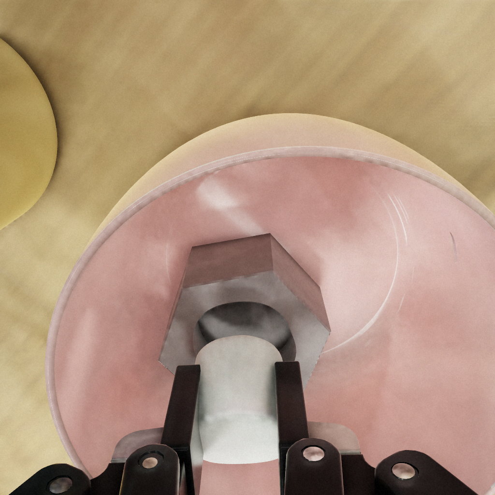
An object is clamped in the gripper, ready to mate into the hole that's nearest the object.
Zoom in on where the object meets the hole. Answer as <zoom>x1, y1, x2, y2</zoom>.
<zoom>110, 210, 380, 480</zoom>
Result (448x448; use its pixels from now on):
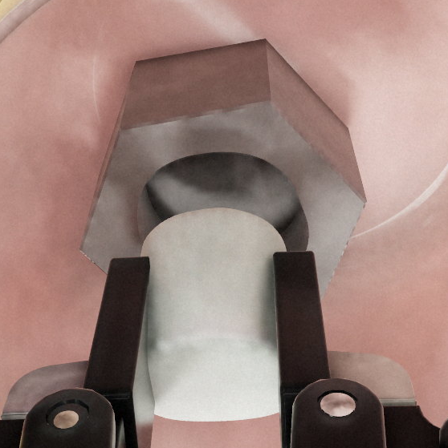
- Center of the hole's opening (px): x=221, y=227
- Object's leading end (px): x=216, y=249
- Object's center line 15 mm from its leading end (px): x=216, y=318
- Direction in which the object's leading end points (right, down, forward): [-0.01, -0.66, 0.75]
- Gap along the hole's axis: 11.6 mm
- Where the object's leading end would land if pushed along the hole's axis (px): x=216, y=217
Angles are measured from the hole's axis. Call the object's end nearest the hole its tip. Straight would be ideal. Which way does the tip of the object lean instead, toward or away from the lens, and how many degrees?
Toward the lens, 18.9°
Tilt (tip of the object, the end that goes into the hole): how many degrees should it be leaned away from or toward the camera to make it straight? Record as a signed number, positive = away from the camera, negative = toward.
18.9°
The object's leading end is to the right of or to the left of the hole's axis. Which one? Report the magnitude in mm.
0.9 mm left
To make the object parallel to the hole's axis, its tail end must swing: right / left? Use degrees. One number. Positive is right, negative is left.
-1.4
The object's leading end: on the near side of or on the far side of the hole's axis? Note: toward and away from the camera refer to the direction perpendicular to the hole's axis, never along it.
Near side
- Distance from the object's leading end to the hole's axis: 2.6 mm
